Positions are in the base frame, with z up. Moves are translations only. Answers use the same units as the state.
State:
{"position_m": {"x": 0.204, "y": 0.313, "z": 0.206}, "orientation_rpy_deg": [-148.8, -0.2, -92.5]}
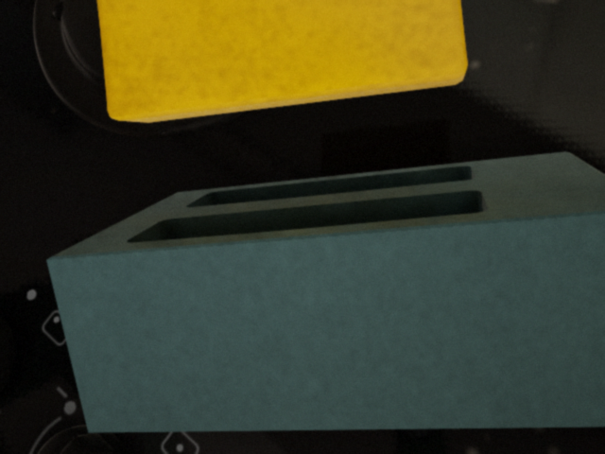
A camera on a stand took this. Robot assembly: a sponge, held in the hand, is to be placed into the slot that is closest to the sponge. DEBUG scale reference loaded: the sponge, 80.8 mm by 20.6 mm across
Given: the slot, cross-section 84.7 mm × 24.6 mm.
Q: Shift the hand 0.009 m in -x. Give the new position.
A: {"x": 0.195, "y": 0.313, "z": 0.206}
